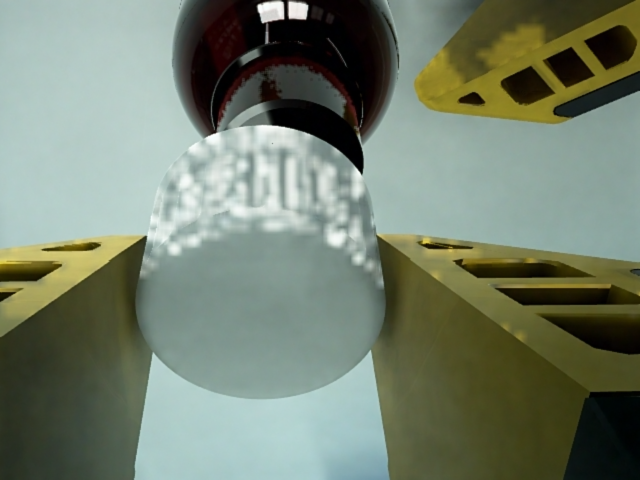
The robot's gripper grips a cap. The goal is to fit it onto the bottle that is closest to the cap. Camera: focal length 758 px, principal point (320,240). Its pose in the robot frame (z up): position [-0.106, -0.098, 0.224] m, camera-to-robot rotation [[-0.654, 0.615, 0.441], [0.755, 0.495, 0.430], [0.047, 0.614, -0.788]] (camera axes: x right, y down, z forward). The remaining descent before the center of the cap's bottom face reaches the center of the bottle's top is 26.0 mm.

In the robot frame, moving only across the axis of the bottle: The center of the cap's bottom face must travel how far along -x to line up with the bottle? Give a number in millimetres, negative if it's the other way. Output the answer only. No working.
-4
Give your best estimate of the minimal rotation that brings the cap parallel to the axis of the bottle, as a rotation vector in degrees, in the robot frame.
[-1, 0, 0]
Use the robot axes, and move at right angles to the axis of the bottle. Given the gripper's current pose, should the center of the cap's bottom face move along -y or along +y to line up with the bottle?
+y
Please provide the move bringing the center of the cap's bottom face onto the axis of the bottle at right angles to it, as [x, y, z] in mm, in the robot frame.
[3.6, 7.8, 0.0]
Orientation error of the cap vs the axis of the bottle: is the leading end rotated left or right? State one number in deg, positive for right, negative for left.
0
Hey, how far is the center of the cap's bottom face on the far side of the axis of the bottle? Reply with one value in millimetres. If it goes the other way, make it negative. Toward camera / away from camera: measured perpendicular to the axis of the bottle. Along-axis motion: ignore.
-8
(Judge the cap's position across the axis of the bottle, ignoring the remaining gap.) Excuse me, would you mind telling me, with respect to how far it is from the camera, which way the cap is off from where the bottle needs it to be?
Too near the camera
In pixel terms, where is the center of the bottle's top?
(288,166)
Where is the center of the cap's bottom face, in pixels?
(264,221)
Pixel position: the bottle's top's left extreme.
(212,166)
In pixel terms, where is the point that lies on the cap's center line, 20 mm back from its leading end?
(261,322)
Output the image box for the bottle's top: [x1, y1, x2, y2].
[212, 98, 363, 226]
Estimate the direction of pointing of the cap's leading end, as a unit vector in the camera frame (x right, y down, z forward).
[-0.04, -0.61, 0.79]
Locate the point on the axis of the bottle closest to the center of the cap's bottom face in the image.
(291,264)
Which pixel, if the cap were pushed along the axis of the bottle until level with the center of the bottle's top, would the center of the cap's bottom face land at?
(266,126)
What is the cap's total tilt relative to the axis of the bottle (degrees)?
1 degree
